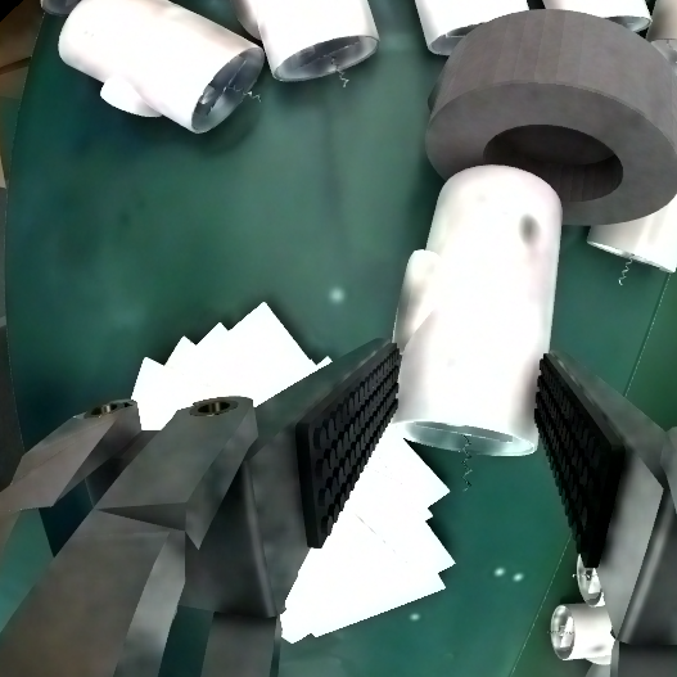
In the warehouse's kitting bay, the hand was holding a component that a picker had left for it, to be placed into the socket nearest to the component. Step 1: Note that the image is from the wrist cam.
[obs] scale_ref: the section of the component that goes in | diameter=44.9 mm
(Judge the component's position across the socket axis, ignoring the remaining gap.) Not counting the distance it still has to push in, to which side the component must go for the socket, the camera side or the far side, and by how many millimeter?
To the camera side, 22.9 mm.
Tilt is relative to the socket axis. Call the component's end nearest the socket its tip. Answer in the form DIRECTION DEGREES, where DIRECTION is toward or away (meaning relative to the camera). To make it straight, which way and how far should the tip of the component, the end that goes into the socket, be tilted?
toward 10.3
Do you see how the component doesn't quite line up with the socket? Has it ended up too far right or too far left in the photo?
It's ended up too far left.
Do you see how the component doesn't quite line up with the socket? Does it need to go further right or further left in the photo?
It needs to go further right.
